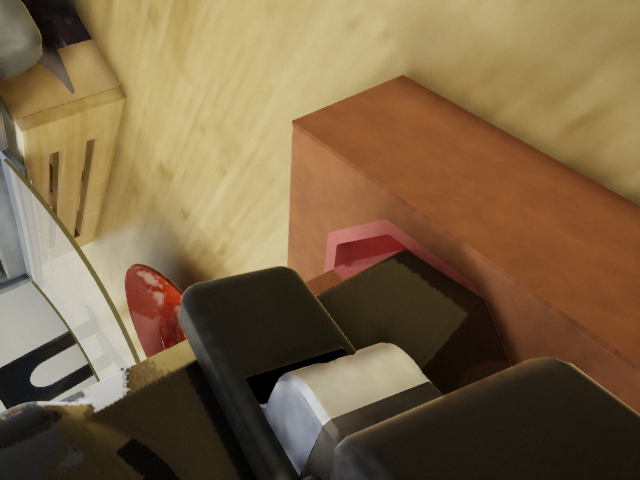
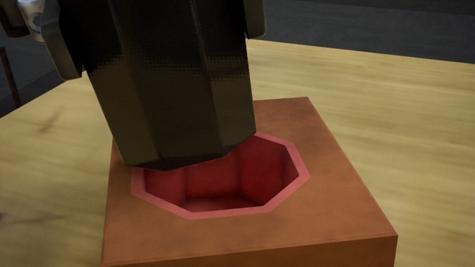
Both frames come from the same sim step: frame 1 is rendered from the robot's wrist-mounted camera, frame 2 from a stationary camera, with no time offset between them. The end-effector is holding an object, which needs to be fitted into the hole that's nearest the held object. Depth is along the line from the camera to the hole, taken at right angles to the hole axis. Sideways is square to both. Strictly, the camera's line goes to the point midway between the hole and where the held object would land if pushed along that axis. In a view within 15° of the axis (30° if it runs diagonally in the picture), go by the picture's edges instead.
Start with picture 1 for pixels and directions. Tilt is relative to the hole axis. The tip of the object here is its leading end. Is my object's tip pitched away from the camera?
Yes.
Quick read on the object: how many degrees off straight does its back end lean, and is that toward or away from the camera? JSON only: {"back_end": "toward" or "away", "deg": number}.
{"back_end": "toward", "deg": 12}
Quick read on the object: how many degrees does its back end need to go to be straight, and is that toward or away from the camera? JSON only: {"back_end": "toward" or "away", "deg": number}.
{"back_end": "away", "deg": 12}
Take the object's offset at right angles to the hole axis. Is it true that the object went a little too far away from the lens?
No
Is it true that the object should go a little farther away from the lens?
Yes
